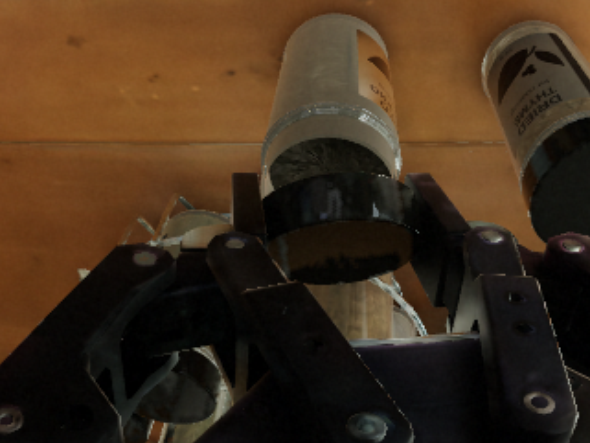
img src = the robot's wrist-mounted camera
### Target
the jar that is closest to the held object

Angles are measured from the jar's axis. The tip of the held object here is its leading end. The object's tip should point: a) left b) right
b
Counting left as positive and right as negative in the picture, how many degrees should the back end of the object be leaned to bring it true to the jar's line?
8°
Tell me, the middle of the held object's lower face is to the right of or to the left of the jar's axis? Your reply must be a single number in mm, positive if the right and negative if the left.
+2.2
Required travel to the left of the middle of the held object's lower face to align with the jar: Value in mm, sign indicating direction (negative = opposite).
+2.2
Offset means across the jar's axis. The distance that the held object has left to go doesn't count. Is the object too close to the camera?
Yes.
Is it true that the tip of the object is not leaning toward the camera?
No
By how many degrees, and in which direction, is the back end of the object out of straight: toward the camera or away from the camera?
23°, away from the camera
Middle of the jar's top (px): [328, 192]
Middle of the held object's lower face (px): [335, 213]
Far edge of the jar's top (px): [326, 243]
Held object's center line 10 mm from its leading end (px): [338, 247]
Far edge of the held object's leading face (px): [329, 246]
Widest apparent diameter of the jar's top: 138 px
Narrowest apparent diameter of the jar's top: 109 px
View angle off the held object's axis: 63°
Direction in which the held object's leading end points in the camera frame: [0.00, -0.80, 0.61]
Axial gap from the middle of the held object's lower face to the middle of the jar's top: 12.4 mm
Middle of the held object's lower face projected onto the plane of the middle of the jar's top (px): [337, 185]
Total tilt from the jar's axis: 24°
